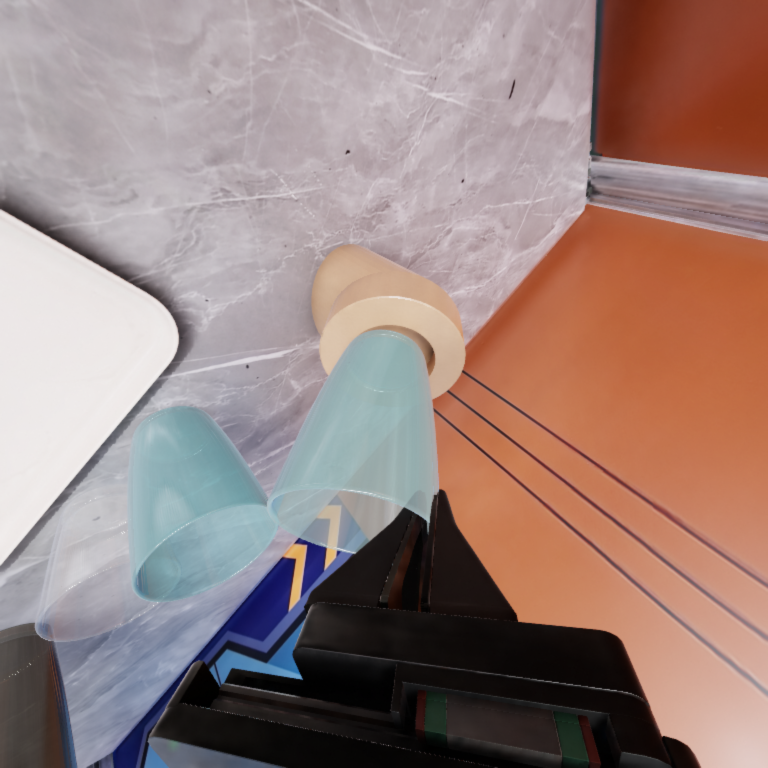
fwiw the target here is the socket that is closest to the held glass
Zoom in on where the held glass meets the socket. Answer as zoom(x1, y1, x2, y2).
zoom(200, 210, 540, 550)
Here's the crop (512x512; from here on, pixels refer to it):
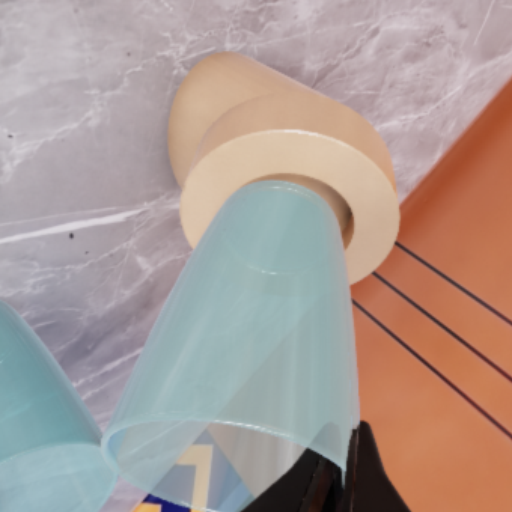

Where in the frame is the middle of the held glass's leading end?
[279, 227]

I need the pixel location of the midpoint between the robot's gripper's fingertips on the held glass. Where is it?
[351, 439]

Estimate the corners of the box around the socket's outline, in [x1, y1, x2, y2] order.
[222, 173, 354, 272]

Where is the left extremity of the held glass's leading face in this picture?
[219, 219]

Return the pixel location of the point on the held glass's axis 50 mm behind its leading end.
[262, 312]

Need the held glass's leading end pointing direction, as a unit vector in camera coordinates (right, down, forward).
[0.14, -0.72, 0.68]

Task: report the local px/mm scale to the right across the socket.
2.0

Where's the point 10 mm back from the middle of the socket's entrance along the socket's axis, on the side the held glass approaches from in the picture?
[286, 241]

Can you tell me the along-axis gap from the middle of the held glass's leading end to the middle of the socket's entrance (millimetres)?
9.4 mm

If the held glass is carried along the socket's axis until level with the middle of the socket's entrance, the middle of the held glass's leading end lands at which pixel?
[280, 214]

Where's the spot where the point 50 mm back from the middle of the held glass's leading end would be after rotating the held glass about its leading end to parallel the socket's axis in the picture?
[269, 312]

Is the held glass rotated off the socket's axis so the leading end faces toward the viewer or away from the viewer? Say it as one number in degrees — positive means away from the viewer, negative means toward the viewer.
-0.6

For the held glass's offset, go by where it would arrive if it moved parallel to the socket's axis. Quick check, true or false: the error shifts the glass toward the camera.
True

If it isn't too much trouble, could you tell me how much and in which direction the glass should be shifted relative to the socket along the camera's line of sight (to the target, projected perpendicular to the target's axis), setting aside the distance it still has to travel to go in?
7.6 mm away from the camera

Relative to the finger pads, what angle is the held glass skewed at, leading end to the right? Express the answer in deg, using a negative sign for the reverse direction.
1.3

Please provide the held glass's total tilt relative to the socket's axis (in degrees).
3.3°
